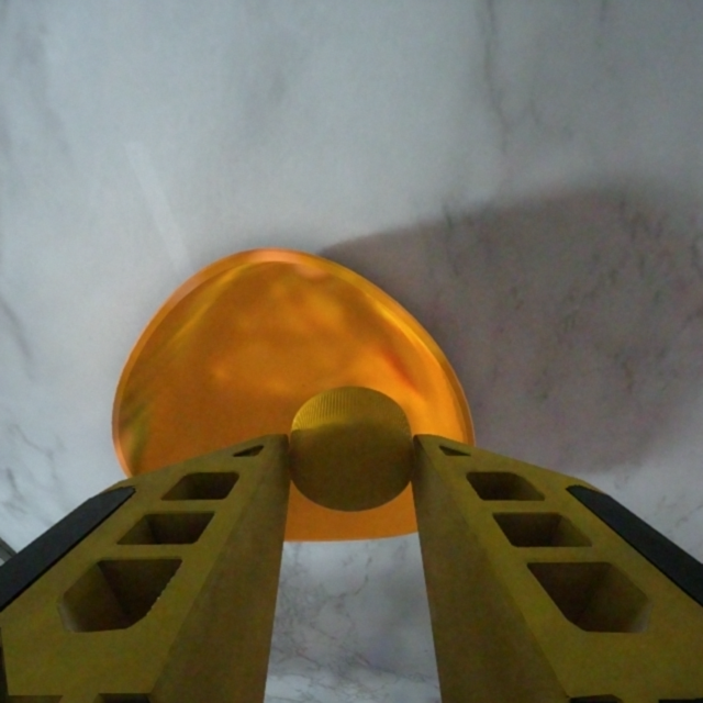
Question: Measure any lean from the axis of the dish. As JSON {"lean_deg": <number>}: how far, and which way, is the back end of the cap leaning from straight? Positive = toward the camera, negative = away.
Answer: {"lean_deg": 3}
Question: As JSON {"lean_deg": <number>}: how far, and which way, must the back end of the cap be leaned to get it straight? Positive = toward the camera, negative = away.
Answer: {"lean_deg": -3}
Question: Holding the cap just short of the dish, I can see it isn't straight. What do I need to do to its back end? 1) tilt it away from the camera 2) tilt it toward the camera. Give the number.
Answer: 1
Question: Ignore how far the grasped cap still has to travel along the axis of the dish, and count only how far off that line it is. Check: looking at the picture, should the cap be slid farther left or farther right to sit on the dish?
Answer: Farther left
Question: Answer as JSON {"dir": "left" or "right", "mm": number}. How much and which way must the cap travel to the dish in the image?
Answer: {"dir": "left", "mm": 13.2}
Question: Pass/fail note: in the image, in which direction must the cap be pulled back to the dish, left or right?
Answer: Left
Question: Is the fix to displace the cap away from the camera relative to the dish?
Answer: Yes
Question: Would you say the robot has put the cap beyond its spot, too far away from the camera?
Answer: No
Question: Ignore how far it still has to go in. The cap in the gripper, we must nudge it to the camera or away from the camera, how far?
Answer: Away from the camera, 14.4 mm.
